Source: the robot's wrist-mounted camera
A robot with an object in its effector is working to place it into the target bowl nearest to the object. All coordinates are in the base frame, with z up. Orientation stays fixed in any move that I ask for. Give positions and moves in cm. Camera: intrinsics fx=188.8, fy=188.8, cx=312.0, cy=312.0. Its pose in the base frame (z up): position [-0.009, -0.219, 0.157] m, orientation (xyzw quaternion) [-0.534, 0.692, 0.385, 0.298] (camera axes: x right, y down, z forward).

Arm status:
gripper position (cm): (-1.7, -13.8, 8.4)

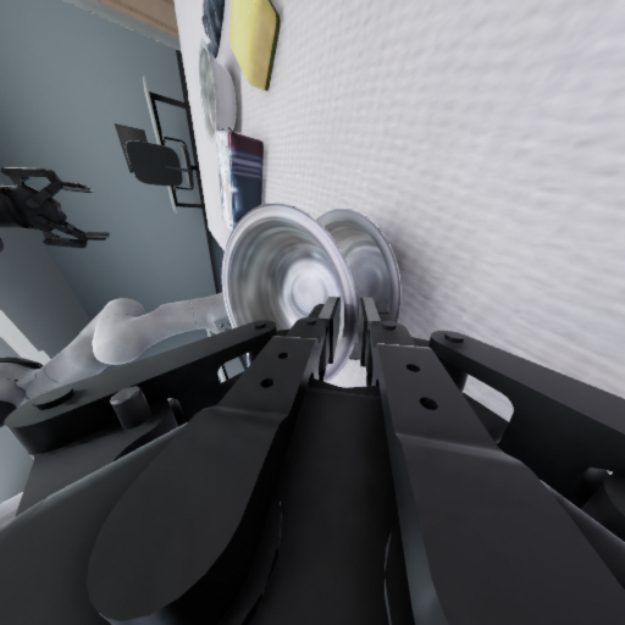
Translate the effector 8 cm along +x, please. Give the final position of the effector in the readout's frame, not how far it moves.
(6.3, -13.8, 8.4)
